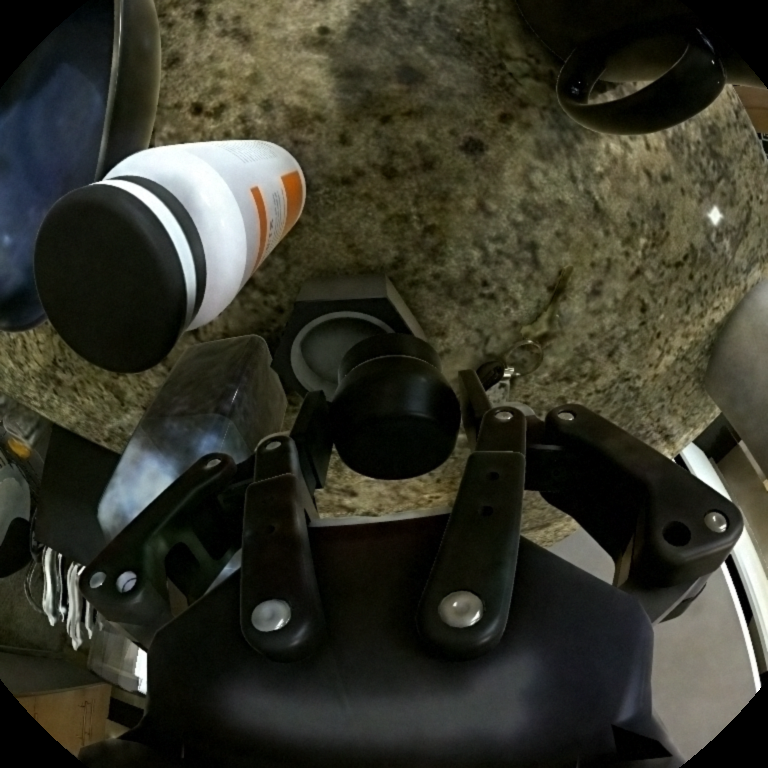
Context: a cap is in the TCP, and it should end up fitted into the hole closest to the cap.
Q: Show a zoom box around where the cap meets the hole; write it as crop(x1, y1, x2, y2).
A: crop(220, 230, 570, 580)
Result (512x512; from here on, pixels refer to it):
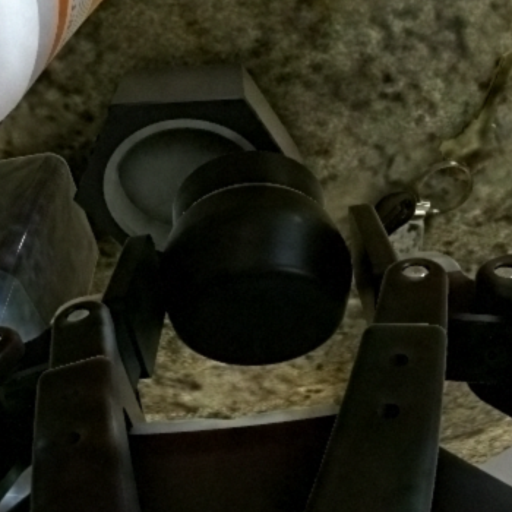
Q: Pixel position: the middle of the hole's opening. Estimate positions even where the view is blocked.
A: (187, 194)
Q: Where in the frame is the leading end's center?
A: (249, 212)
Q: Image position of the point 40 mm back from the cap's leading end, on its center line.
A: (259, 319)
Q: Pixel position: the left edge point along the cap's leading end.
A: (172, 213)
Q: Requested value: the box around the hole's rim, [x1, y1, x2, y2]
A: [111, 127, 263, 249]
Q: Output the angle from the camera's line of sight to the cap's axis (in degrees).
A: 43°
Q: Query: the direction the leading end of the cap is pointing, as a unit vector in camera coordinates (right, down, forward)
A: [-0.05, -0.69, 0.72]
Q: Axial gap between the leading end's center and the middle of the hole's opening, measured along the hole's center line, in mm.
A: 8 mm
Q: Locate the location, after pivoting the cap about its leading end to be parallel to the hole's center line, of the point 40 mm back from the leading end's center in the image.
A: (257, 313)
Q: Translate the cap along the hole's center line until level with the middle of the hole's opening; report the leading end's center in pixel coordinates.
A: (248, 196)
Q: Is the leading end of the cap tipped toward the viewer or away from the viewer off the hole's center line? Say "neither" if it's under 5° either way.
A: neither
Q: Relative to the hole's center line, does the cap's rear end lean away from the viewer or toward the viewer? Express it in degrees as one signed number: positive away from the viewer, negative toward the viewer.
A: +4
